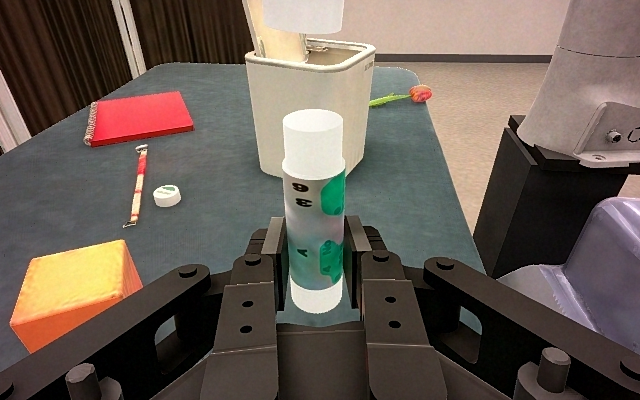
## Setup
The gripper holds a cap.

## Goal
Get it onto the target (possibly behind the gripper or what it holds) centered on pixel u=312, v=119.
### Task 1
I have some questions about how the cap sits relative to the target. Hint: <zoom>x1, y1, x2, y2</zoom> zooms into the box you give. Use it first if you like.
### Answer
<zoom>210, 0, 410, 200</zoom>
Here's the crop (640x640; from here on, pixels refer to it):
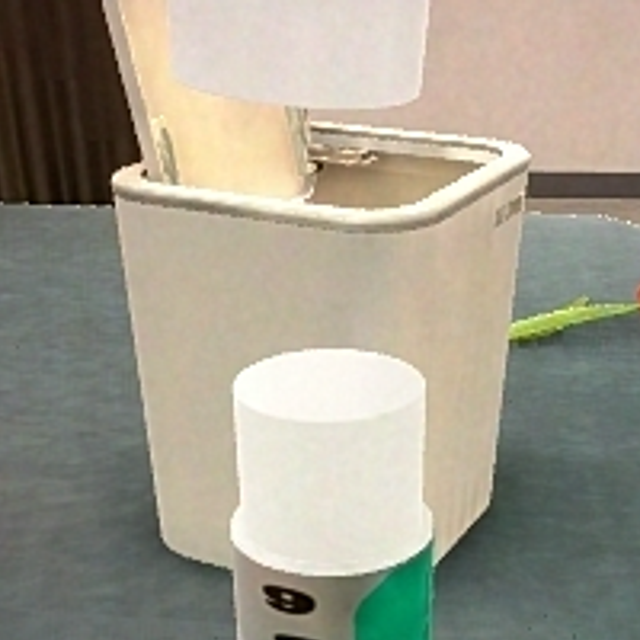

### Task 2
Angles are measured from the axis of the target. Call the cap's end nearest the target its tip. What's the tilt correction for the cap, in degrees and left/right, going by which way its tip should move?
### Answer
4.9° right

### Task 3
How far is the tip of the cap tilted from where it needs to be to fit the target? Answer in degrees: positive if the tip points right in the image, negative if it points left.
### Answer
-4.9°

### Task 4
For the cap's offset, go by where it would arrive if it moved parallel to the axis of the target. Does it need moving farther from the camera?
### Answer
No.

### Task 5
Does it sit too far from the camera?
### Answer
Yes.

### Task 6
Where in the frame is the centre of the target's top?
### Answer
[329, 381]

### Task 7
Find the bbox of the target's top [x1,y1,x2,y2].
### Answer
[232, 346, 425, 421]

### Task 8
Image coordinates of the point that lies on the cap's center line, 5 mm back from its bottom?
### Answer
[298, 23]

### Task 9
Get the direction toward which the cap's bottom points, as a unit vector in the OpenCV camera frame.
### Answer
[-0.08, 0.82, 0.56]

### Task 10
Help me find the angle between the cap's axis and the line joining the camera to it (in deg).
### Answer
80.4 degrees

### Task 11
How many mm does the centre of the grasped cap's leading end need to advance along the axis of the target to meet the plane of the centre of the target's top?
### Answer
28.3 mm

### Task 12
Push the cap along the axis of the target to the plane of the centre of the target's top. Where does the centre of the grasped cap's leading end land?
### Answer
[303, 370]

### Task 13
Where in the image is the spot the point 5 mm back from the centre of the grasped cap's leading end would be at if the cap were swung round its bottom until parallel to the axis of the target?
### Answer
[293, 23]
